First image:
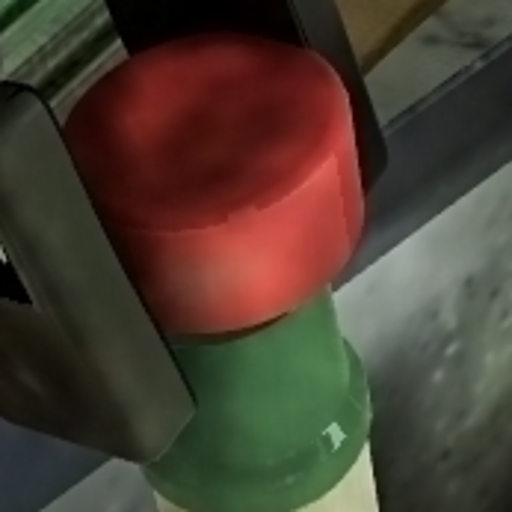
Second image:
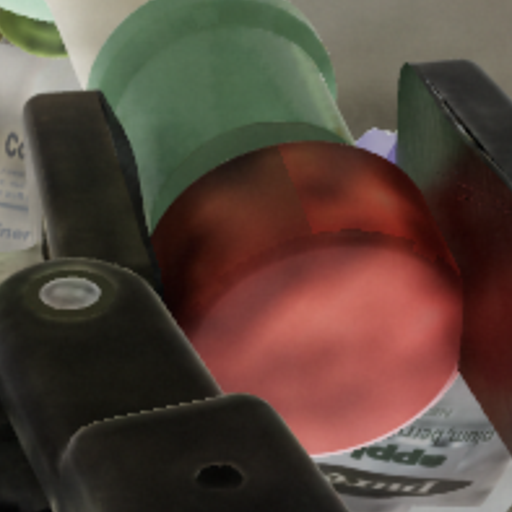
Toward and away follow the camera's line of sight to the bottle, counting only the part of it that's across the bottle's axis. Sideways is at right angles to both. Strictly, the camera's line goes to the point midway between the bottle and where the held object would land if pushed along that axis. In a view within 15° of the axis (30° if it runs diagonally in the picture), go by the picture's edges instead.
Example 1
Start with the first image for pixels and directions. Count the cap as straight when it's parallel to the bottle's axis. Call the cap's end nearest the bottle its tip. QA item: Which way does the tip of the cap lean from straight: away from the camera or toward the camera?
The tip leans 2° away from the camera.
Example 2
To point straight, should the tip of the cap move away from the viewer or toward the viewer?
toward
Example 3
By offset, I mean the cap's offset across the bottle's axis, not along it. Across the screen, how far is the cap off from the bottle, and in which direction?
2.0 mm to the right
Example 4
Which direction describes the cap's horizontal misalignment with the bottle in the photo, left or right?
Right
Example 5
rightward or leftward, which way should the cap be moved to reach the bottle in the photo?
leftward
